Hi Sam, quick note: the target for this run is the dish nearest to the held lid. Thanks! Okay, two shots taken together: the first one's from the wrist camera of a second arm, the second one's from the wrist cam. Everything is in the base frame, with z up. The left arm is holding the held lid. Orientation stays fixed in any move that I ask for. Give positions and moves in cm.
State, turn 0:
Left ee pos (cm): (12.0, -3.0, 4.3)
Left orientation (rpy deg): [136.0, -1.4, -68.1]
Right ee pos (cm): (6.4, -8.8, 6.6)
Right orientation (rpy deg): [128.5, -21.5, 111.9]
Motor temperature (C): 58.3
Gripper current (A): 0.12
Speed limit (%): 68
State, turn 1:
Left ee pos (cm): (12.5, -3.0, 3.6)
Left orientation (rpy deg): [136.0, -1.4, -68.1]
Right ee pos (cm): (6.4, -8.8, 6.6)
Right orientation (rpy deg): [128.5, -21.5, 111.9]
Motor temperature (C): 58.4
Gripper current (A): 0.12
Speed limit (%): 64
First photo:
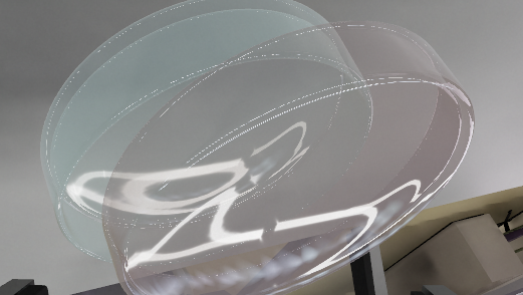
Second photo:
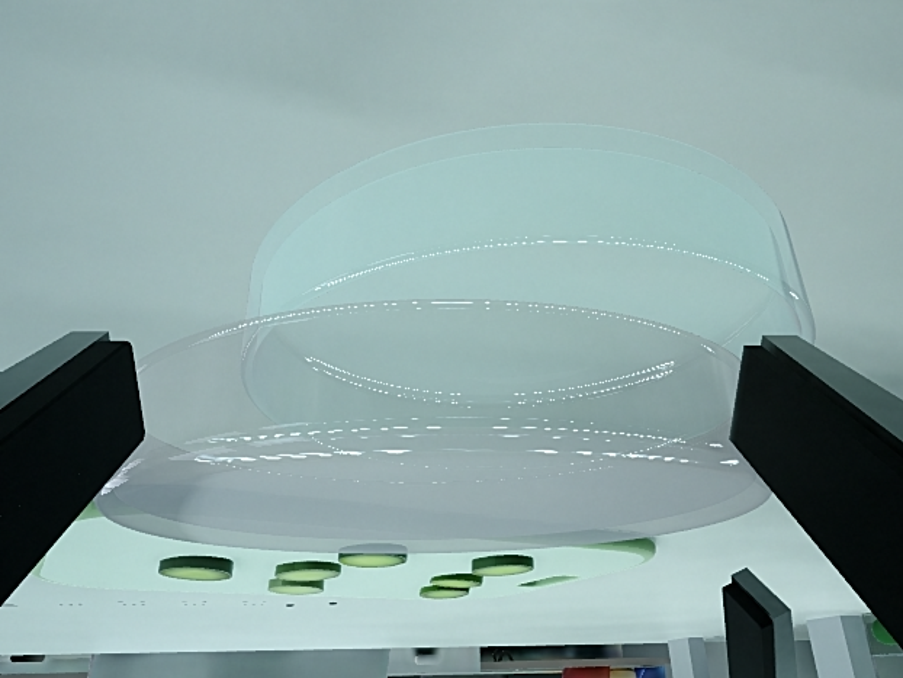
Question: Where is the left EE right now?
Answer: (12.5, -3.0, 3.6)
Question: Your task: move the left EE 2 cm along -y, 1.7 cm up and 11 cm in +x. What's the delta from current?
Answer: (11.0, -2.0, 1.7)
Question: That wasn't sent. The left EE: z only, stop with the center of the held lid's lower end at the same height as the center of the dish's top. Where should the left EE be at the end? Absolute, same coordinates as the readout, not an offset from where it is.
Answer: (12.5, -3.0, 3.1)
